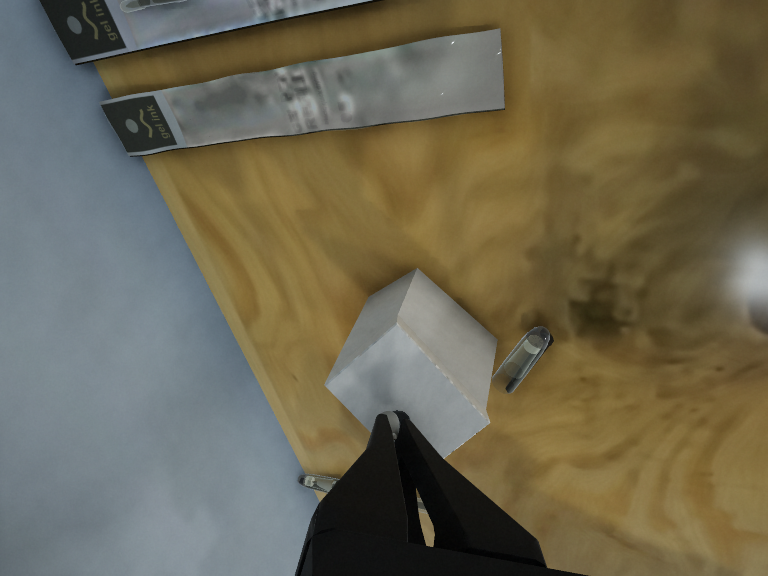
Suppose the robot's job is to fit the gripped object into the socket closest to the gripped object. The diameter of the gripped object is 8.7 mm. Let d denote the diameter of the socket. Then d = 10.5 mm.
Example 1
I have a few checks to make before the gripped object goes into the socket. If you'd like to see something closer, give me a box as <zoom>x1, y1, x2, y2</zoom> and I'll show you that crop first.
<zoom>330, 360, 430, 460</zoom>
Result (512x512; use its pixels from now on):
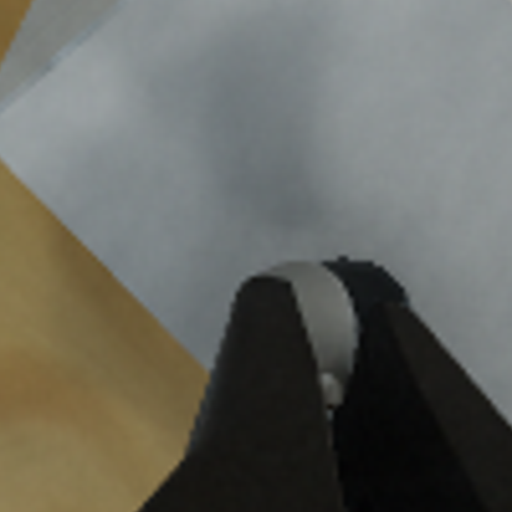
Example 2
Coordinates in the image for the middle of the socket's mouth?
(347, 319)
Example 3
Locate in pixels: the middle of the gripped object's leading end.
(295, 315)
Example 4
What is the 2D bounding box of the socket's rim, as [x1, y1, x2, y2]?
[281, 258, 413, 379]
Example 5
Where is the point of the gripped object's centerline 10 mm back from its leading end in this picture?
(314, 365)
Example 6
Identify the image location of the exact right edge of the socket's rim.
(413, 326)
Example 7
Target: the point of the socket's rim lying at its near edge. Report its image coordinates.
(353, 258)
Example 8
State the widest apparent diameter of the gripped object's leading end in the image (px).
114 px
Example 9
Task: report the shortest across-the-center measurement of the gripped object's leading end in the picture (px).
108 px
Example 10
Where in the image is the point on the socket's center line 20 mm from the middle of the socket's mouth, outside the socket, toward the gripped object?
(337, 455)
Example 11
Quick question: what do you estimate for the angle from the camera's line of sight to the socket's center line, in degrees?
28°
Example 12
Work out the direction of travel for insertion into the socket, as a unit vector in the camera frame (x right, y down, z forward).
[0.06, -0.20, 0.98]
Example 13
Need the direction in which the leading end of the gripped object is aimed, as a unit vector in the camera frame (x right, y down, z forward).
[-0.14, -0.08, 0.99]
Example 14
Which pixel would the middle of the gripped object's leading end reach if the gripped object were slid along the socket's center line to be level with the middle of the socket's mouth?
(298, 282)
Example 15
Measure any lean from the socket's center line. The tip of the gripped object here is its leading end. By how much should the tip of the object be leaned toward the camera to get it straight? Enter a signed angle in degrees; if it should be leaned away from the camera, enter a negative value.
8°
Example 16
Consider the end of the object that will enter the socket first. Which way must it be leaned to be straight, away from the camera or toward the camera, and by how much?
Toward the camera, 8°
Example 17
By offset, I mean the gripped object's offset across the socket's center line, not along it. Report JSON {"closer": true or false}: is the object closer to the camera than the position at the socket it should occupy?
{"closer": true}
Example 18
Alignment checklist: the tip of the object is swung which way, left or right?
left
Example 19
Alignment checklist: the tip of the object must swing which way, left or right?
right
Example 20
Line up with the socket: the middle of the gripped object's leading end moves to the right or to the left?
right
